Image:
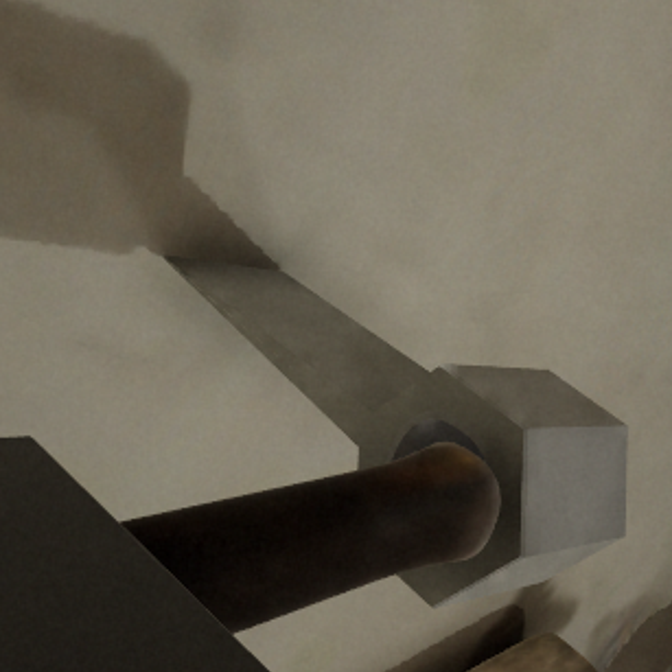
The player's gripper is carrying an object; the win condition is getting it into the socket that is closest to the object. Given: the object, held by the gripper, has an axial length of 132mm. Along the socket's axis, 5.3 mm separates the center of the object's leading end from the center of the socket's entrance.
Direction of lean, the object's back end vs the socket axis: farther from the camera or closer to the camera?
Closer
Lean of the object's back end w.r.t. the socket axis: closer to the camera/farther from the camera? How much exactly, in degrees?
Closer, 2.5°
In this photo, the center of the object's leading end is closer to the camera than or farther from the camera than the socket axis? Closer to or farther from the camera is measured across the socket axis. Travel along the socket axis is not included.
Closer
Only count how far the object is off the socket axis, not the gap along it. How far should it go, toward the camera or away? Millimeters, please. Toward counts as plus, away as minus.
-7 mm
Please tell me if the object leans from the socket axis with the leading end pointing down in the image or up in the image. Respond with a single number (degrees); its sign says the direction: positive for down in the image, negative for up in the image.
-5.6
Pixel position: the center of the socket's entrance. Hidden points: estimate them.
(435, 485)
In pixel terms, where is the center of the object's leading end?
(458, 498)
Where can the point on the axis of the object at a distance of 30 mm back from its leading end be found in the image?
(242, 562)
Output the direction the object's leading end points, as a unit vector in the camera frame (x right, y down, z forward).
[0.48, -0.01, 0.88]
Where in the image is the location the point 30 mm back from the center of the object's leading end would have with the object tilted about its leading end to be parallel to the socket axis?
(227, 525)
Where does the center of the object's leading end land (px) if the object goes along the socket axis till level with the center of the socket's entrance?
(488, 495)
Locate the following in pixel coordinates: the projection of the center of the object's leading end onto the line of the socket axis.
(404, 488)
